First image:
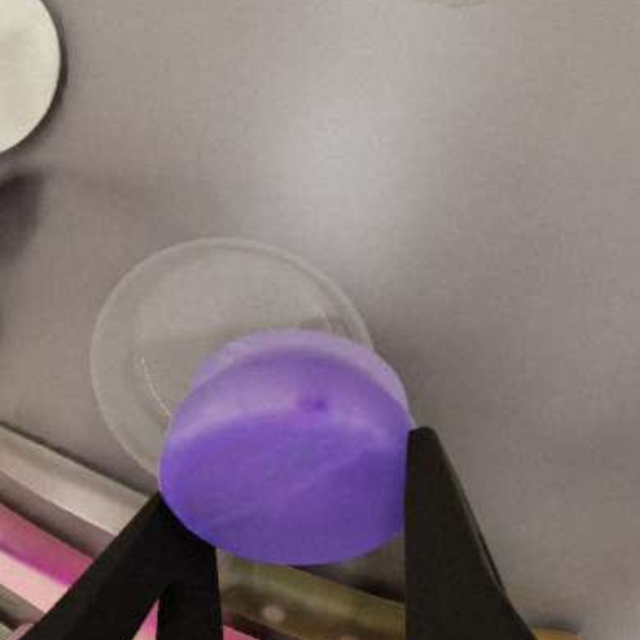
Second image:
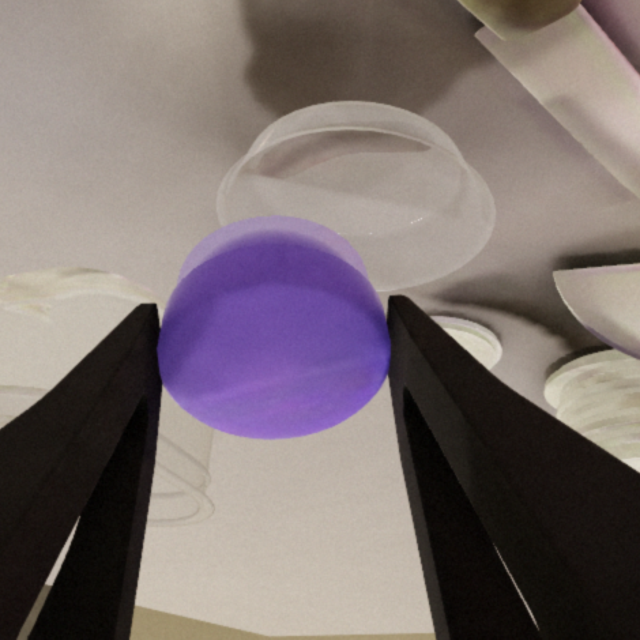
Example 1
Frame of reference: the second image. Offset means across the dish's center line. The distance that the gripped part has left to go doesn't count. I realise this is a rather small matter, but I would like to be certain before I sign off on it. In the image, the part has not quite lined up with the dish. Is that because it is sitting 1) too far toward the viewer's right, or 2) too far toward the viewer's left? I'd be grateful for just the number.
2

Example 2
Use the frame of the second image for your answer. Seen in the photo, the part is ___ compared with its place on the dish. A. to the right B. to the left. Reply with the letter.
B

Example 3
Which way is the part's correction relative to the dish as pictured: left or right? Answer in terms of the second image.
Right

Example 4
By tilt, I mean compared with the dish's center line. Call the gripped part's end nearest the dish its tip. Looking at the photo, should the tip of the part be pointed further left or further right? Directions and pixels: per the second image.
It should be pointed further right.

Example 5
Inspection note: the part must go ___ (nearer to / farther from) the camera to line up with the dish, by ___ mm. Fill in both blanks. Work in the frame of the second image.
Farther from, 2.2 mm

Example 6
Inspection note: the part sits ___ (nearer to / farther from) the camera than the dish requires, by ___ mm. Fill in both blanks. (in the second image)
Nearer to, 2.2 mm

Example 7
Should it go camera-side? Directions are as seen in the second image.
No.

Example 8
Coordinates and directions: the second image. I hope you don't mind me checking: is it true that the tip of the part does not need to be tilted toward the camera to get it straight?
No

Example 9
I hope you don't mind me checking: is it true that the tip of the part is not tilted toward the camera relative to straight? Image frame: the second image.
Yes

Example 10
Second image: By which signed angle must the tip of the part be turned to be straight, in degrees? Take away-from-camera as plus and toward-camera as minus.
-17°
